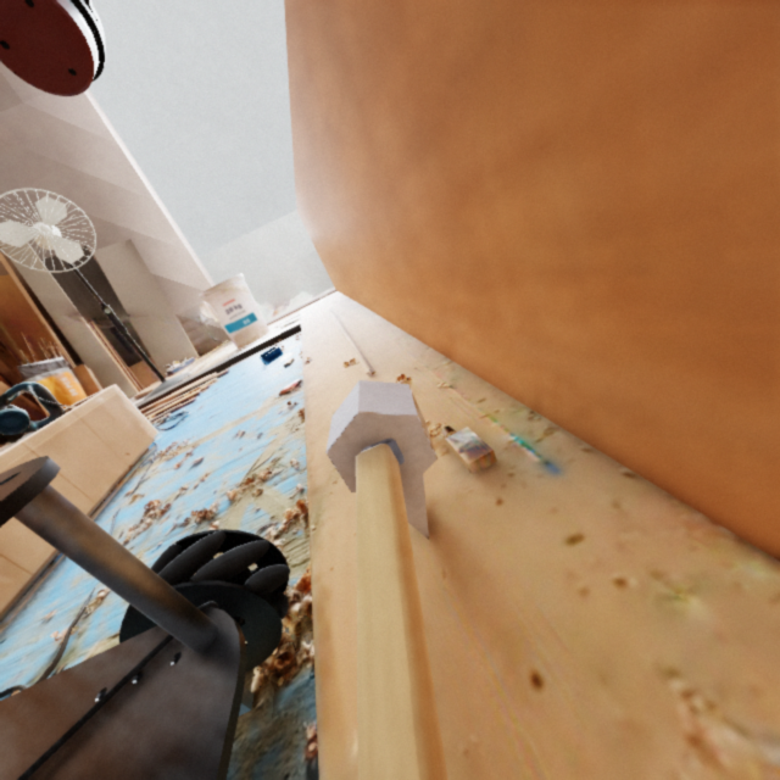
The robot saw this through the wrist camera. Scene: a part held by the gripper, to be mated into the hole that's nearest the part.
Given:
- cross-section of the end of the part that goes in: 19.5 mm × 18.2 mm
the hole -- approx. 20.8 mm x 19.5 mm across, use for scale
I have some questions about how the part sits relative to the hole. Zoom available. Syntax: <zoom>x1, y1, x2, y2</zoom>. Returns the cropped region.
<zoom>340, 380, 500, 540</zoom>
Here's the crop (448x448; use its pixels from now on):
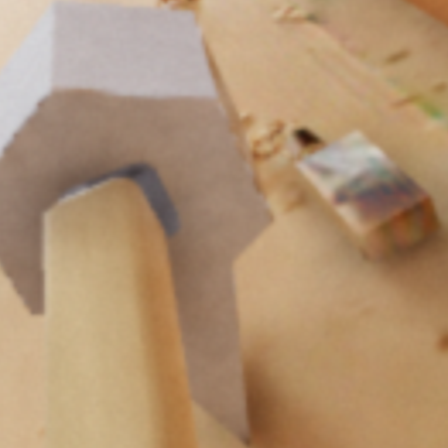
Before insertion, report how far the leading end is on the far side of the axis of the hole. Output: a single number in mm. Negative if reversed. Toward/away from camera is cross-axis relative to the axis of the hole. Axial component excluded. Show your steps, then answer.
Leading end at (103, 216), hole at (120, 213)
Gap along the axis ≈ 3.8 mm
Pushed straight in, it lands at (103, 204)
Its miss has a component of 10.0 px to the near side
Scale that way ≈ 4.16 px/mm
Offset = 10.0 / 4.16 = 2.4 mm
Answer: -2.4
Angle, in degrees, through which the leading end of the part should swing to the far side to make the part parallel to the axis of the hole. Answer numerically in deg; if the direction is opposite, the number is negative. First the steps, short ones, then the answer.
If it were straight, the part would be seen about 37° from end-on
It's seen about 40° from end-on
Its back end leans 40 - 37 = 3° to the far side, so its leading end points to the near side
Answer: 3
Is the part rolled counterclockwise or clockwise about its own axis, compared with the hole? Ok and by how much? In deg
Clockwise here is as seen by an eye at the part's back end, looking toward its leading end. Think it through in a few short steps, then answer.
Across its leading end, its midline runs from (62, 233) to (146, 199)
Matched to the hole, that would run from (61, 233) to (146, 199)
So it's rolled about 1° counterclockwise
Answer: counterclockwise, 1 degree
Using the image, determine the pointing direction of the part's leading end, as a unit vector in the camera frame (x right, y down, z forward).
[-0.09, -0.47, 0.88]
